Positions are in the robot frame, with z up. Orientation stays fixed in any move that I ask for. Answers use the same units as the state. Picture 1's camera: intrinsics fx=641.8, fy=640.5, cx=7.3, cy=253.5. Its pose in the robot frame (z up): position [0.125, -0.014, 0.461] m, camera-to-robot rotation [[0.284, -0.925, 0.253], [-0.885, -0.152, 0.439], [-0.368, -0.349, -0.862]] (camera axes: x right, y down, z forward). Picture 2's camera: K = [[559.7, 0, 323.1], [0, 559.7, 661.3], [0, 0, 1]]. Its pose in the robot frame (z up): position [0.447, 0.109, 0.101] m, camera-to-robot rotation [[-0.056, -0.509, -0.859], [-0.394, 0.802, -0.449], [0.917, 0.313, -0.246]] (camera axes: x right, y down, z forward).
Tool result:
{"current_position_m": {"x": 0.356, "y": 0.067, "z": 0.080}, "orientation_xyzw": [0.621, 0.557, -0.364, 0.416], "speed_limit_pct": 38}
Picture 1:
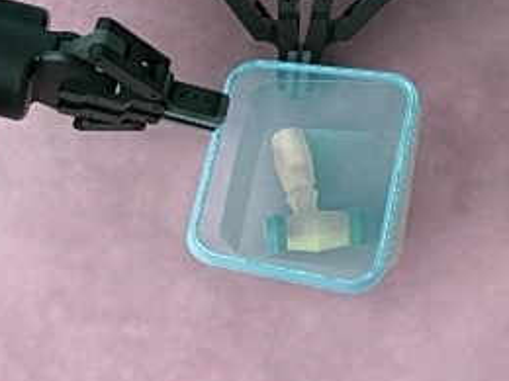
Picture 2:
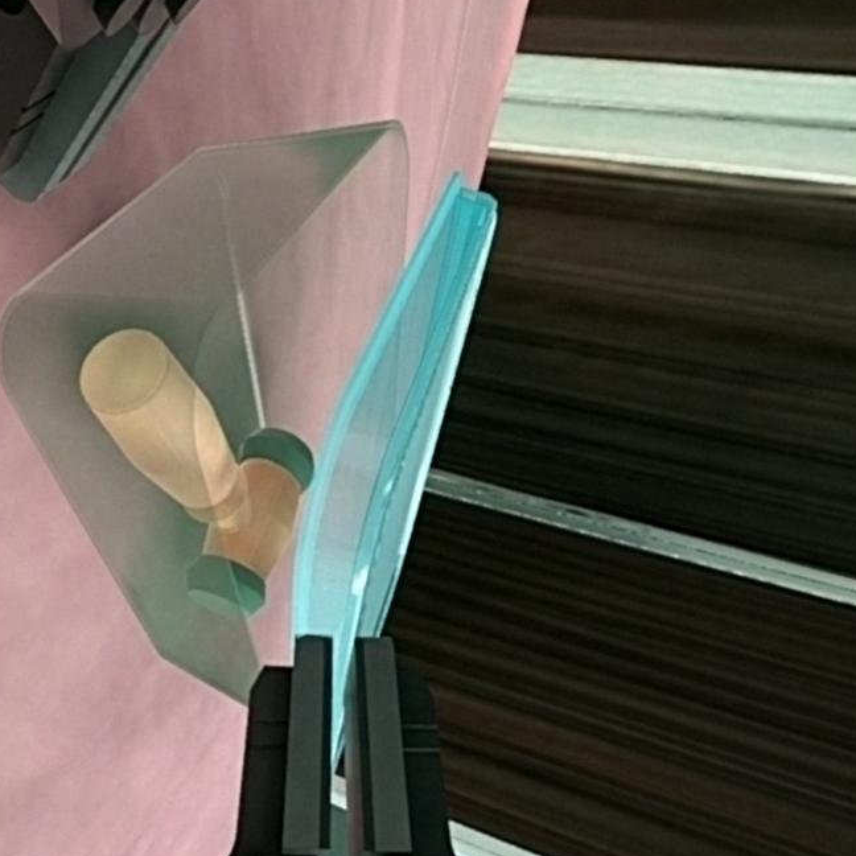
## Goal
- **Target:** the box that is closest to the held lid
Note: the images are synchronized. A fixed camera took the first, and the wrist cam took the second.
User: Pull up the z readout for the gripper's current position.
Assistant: 0.080
